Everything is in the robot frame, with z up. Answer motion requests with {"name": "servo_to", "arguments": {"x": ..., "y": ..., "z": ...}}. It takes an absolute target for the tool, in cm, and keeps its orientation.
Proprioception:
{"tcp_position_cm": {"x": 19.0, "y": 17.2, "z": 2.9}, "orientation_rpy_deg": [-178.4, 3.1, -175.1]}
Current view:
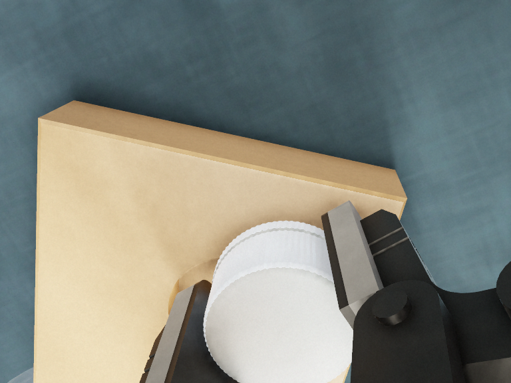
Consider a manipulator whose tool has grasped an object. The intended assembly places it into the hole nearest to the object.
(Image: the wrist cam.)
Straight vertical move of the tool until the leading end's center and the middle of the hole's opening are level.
{"name": "servo_to", "arguments": {"x": 19.0, "y": 17.2, "z": 2.3}}

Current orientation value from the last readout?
[-178.4, 3.1, -175.1]
